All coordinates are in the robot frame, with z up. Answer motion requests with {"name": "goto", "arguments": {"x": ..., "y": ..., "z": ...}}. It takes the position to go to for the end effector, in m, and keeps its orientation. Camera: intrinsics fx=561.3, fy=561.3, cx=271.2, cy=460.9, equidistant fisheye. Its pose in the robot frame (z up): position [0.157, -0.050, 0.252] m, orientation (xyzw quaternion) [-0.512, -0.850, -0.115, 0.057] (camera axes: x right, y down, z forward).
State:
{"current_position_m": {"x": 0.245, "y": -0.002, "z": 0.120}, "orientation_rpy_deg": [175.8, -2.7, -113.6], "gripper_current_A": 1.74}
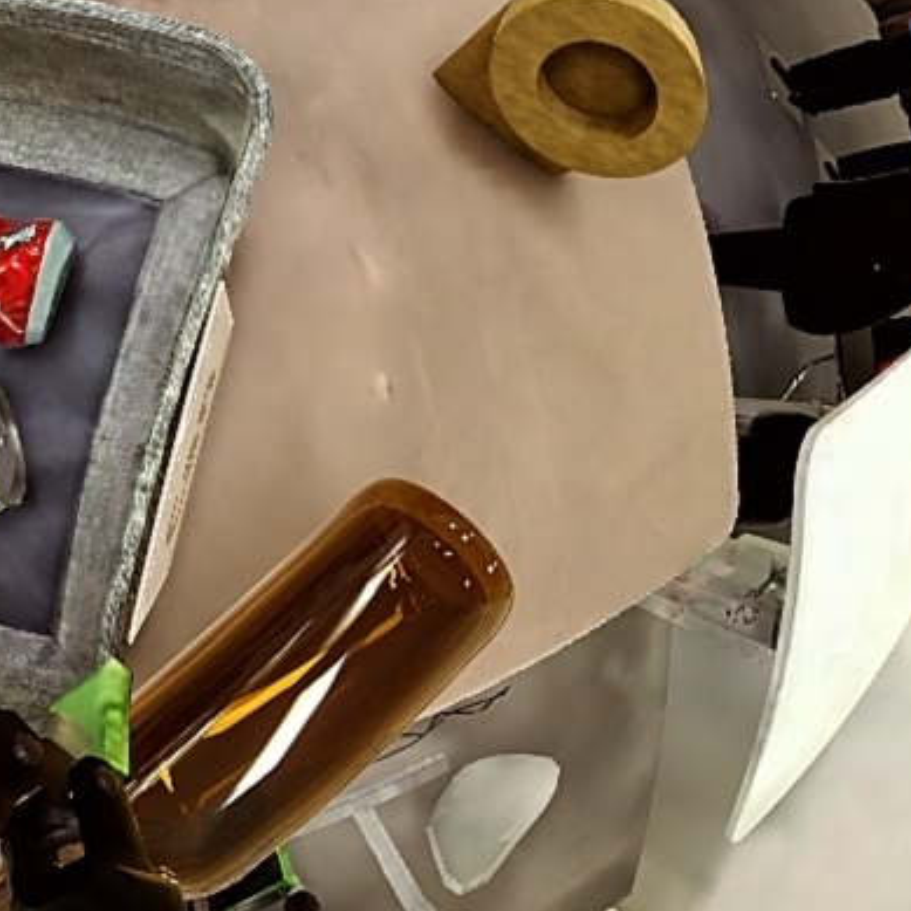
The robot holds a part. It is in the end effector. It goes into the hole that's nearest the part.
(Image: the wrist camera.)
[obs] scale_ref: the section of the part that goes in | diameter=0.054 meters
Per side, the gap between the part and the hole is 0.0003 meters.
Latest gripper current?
1.74 A
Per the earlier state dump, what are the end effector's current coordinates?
{"x": 0.245, "y": -0.002, "z": 0.120}
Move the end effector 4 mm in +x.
{"name": "goto", "arguments": {"x": 0.249, "y": -0.002, "z": 0.120}}
